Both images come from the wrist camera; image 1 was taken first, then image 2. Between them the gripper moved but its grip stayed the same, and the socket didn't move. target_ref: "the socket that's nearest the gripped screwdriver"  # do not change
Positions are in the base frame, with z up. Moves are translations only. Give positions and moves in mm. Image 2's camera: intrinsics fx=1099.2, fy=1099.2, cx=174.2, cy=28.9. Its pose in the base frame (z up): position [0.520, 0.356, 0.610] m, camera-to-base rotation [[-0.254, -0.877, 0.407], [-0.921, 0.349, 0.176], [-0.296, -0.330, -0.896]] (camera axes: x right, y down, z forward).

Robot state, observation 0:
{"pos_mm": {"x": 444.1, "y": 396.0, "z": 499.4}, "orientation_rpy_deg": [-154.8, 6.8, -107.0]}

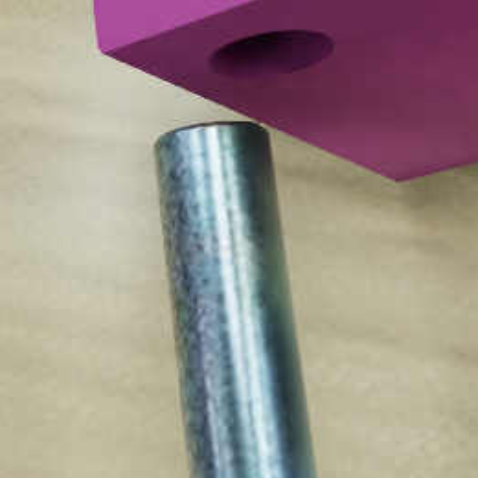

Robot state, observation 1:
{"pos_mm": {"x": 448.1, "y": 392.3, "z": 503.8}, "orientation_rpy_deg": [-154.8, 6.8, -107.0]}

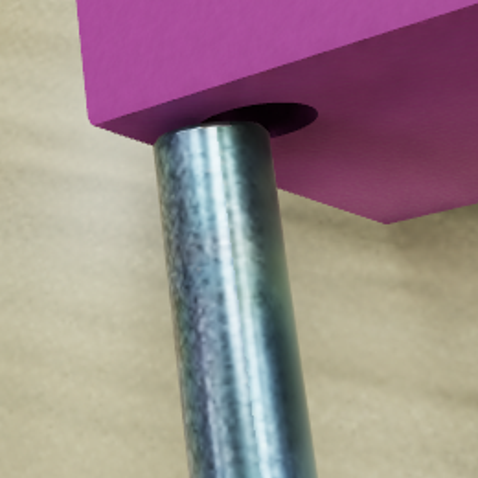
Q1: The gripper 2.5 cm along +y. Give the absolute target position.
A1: {"x": 448.1, "y": 417.3, "z": 503.8}

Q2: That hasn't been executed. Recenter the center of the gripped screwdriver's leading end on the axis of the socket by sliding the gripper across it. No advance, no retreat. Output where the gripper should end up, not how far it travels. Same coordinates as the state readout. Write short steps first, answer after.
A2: Now at {"x": 448.1, "y": 392.3, "z": 503.8}
Move by {"x": -0.5, "y": -3.7, "z": -2.5}
x: 448.1 - 0.5 = 447.6
y: 392.3 - 3.7 = 388.6
z: 503.8 - 2.5 = 501.3
So: {"x": 447.6, "y": 388.6, "z": 501.3}

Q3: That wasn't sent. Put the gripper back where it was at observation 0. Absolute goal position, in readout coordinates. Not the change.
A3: {"x": 444.1, "y": 396.0, "z": 499.4}
